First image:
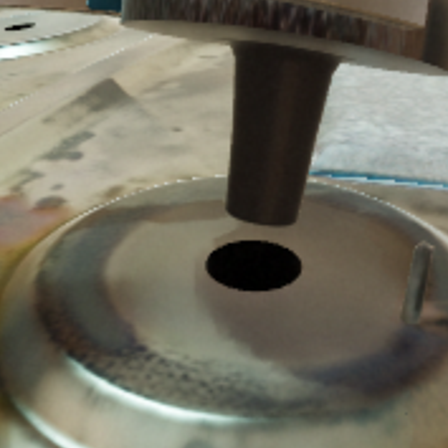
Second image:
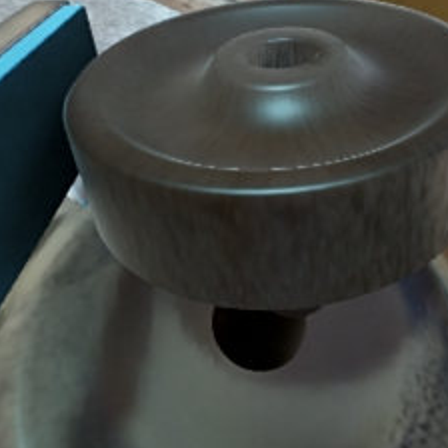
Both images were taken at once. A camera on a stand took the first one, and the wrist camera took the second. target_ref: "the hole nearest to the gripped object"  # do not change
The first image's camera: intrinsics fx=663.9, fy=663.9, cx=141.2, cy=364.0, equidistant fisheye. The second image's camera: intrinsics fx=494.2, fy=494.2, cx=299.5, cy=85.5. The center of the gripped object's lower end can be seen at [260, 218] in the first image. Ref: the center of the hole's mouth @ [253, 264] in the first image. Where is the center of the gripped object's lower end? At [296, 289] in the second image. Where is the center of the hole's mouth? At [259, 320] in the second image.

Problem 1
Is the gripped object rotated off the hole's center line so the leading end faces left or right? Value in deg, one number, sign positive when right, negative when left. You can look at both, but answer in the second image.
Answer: 17.0
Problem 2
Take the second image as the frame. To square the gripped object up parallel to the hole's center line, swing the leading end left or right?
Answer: Left
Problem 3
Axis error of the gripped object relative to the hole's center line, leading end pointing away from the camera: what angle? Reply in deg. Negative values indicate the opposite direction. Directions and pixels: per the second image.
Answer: -6.3
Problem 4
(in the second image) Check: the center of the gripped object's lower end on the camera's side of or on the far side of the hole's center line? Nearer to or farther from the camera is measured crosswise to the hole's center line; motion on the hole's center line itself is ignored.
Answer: Far side
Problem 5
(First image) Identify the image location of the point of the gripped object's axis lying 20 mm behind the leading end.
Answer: [275, 120]
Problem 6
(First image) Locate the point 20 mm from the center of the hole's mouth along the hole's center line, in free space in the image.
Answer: [254, 181]
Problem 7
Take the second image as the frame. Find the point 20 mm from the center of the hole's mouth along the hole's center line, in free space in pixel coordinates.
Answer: [275, 272]
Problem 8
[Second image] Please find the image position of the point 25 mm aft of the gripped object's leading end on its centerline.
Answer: [289, 195]
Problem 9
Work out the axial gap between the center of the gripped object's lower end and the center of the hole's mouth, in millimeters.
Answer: 14.3
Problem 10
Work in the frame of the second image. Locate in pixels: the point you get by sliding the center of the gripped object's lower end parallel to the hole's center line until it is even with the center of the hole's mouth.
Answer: [284, 321]
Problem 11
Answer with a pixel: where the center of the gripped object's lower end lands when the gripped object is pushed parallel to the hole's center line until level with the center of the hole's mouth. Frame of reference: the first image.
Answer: [259, 277]
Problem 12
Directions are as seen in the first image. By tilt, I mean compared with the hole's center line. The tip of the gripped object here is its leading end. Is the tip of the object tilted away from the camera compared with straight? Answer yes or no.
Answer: no
